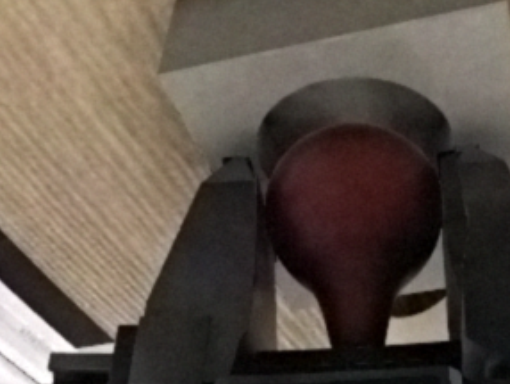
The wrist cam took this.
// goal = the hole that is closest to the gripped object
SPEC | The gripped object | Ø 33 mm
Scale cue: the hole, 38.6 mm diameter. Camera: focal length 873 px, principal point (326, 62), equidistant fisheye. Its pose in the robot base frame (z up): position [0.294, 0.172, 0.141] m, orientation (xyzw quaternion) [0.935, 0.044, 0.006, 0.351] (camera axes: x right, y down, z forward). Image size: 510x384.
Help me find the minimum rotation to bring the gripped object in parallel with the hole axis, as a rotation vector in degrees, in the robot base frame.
[3, -1, 0]
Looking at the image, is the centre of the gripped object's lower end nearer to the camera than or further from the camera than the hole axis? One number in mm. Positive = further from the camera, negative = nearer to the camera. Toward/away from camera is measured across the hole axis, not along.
+1.8
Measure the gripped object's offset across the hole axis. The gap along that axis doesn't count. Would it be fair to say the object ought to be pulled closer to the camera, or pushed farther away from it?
pulled
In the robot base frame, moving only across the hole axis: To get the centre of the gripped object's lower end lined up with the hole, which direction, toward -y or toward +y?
+y
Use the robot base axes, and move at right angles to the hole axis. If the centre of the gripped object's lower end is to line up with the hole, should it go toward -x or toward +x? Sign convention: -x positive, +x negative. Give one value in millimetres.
-0.1
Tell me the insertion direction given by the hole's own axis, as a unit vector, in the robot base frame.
[0.00, 0.00, -1.00]
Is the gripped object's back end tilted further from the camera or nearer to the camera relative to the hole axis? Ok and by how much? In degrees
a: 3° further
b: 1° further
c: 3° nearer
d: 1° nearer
c
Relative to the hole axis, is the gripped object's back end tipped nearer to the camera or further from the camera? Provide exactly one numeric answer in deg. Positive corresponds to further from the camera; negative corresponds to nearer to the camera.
-3
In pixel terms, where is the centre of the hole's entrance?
(354, 150)
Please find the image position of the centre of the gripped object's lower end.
(353, 175)
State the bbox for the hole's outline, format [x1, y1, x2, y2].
[255, 77, 453, 213]
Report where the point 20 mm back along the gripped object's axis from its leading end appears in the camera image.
(355, 256)
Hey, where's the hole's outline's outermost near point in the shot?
(354, 76)
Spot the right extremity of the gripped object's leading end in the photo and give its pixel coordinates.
(429, 174)
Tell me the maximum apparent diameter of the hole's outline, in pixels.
198
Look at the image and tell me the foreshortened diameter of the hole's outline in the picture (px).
136
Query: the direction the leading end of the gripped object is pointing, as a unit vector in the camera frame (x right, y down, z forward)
[0.00, -0.61, 0.79]
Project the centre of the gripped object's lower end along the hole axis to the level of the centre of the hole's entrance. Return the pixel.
(353, 157)
